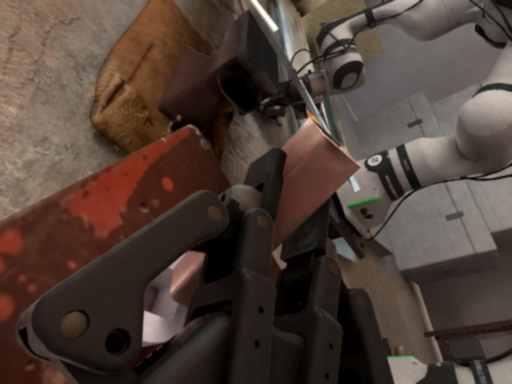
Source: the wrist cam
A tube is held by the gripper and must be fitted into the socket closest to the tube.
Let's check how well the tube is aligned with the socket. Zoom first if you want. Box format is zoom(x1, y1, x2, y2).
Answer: zoom(100, 230, 240, 370)
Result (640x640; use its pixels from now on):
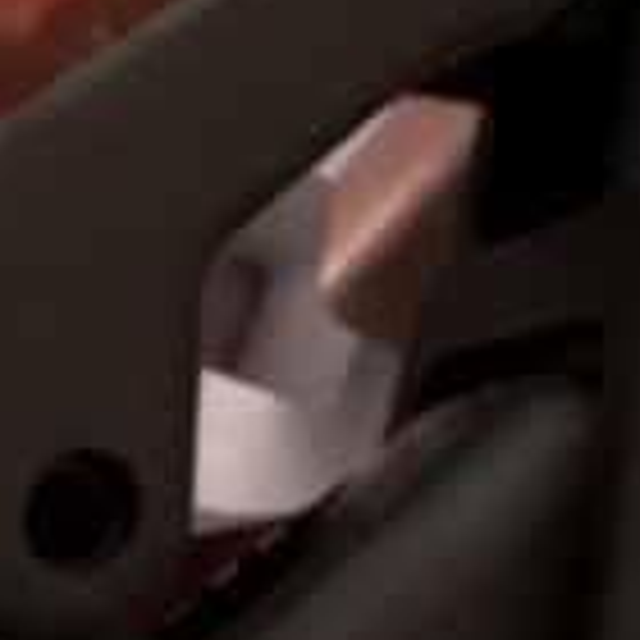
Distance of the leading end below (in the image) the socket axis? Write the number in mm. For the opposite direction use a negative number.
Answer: 6.6
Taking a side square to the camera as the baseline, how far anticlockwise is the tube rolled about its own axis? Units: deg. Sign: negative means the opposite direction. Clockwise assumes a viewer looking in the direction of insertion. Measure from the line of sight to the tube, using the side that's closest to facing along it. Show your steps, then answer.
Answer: Across its leading end, its midline runs from x=327, y=231 to x=498, y=313
Square to the camera, that would run from x=343, y=201 to x=487, y=347
So it's rolled about 29° anticlockwise
=> 29
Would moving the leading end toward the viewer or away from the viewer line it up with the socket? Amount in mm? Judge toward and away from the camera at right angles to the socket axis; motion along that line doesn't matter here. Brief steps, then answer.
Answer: Leading end at x=415, y=273, socket at x=275, y=271
Gap along the axis ≈ 9.0 mm
Pushed straight in, it lands at x=379, y=287
Its miss has a component of 92.9 px away from the viewer
Scale that way ≈ 7.9 px/mm
Offset = 92.9 / 7.9 = 11.8 mm
=> 11.8 mm toward
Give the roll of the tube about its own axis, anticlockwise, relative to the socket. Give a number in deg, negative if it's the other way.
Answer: -2
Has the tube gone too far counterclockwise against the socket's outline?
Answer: No
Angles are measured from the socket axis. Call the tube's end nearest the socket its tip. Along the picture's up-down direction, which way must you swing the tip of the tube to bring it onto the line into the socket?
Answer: Upward
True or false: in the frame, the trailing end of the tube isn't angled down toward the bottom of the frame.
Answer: True
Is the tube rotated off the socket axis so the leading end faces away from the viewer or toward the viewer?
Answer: Toward
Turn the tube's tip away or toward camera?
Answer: away
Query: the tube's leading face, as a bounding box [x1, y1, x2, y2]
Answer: [314, 157, 500, 398]
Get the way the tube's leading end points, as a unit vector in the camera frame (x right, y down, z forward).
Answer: [-0.64, 0.69, 0.32]
